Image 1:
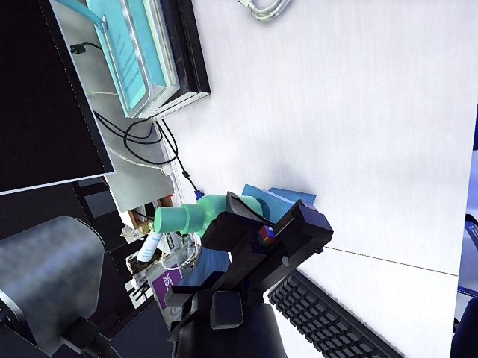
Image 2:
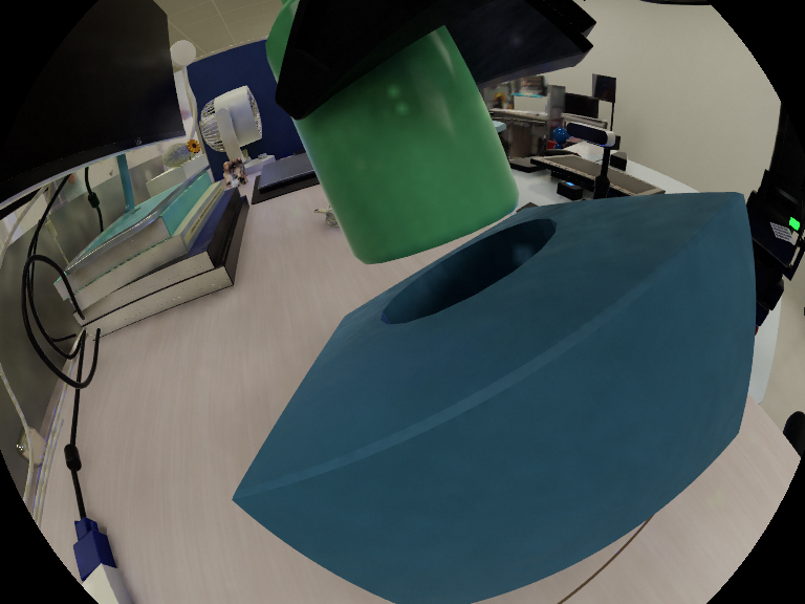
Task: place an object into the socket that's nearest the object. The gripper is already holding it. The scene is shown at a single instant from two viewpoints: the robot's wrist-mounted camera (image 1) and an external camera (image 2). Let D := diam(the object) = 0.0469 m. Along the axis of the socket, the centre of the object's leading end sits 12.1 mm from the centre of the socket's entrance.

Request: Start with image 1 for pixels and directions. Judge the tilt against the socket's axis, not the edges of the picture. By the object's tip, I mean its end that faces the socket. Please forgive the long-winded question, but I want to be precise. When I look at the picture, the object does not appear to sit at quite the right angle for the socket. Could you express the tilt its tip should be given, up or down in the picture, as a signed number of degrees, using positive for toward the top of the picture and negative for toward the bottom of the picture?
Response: -9°

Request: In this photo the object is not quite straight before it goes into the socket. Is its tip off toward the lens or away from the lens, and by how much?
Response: Away from the lens, 7°

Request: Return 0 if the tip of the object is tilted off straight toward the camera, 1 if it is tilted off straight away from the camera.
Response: 1

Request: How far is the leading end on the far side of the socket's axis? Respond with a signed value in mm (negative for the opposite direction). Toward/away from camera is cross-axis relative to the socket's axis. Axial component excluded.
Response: 0.1
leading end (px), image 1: (249, 213)
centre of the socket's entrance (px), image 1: (255, 216)
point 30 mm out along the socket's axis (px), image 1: (238, 214)
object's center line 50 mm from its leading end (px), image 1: (219, 215)
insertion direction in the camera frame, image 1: [0.78, 0.27, 0.56]
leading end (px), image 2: (437, 228)
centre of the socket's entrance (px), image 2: (465, 265)
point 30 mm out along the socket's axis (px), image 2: (406, 168)
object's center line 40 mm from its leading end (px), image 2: (380, 95)
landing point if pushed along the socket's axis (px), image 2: (459, 266)
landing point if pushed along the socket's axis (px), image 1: (255, 214)

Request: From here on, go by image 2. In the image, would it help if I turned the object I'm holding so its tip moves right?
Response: Yes

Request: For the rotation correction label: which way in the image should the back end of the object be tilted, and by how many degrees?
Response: Left, 10°
